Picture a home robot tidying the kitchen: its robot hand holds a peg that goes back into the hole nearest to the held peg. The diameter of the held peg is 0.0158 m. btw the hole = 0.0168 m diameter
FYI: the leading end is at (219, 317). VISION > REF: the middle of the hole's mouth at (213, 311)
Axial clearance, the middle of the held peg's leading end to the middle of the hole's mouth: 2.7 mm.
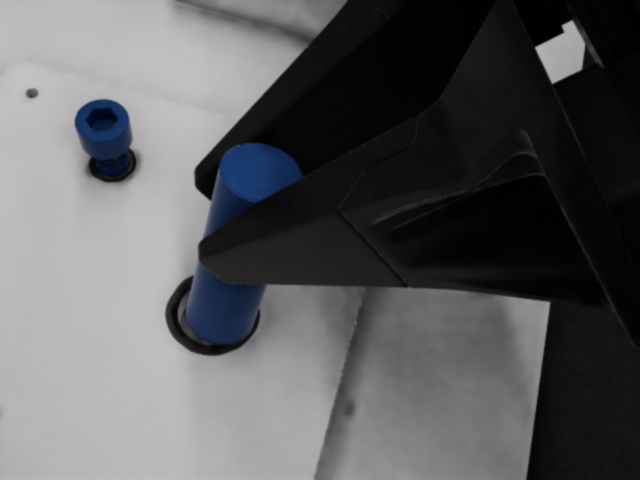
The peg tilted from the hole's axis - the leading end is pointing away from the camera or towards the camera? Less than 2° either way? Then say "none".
Towards
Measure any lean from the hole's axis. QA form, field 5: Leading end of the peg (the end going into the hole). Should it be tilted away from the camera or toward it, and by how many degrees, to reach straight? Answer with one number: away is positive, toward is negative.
10°
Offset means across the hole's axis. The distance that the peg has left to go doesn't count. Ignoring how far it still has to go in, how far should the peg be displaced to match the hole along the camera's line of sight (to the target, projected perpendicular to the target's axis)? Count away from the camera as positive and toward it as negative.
+2.7 mm
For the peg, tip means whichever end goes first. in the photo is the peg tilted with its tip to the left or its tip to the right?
left
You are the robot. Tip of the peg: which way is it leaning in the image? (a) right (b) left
b
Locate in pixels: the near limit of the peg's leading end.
(223, 346)
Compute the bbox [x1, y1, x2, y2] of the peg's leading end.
[185, 289, 253, 346]
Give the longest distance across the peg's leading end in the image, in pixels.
68 px
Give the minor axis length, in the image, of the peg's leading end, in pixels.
56 px
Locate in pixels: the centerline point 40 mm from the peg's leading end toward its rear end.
(252, 204)
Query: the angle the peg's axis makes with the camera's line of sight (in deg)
35°
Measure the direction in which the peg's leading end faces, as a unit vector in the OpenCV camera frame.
[-0.25, 0.62, 0.74]
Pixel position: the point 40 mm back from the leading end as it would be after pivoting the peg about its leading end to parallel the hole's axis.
(214, 234)
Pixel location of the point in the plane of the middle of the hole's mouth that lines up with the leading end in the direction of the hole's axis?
(220, 321)
